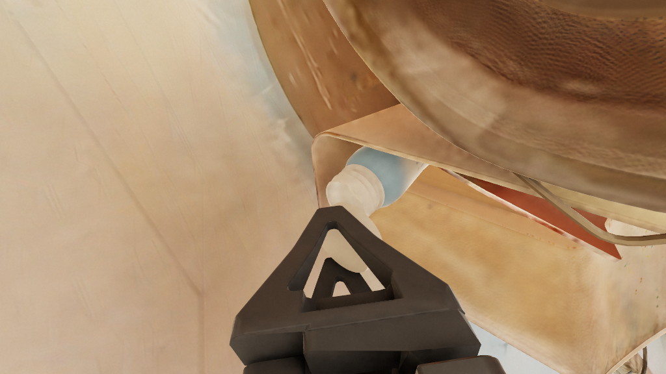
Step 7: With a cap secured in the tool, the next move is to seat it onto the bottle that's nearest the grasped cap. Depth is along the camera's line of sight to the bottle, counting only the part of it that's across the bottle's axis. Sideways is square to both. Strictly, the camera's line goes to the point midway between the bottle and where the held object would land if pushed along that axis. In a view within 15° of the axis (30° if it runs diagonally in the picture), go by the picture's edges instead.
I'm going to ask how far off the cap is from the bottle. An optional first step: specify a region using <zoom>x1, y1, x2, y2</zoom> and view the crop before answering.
<zoom>260, 130, 440, 310</zoom>
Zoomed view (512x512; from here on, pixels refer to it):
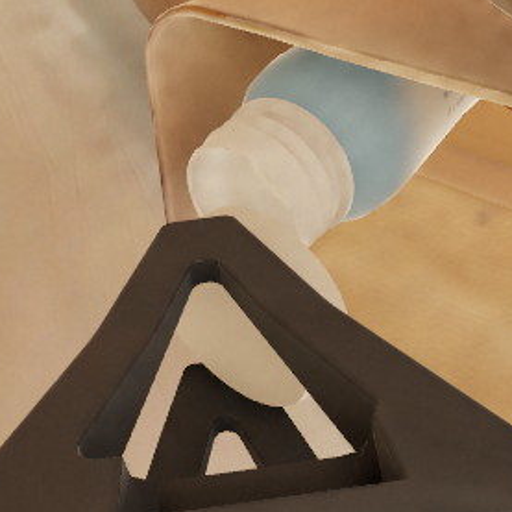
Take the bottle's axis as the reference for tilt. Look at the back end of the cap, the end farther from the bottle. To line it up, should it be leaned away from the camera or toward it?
Toward it
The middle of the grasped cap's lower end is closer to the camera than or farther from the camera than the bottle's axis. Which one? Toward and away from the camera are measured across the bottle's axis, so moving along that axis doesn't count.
Closer
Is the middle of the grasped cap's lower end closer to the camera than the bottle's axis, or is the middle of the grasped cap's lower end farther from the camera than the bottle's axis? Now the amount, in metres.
Closer, 0.0111 m
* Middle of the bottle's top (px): x=239, y=207
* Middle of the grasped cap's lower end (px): x=267, y=287
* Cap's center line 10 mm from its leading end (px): x=237, y=316
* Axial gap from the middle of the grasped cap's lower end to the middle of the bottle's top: 0.0169 m
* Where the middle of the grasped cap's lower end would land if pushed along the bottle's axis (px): x=312, y=243
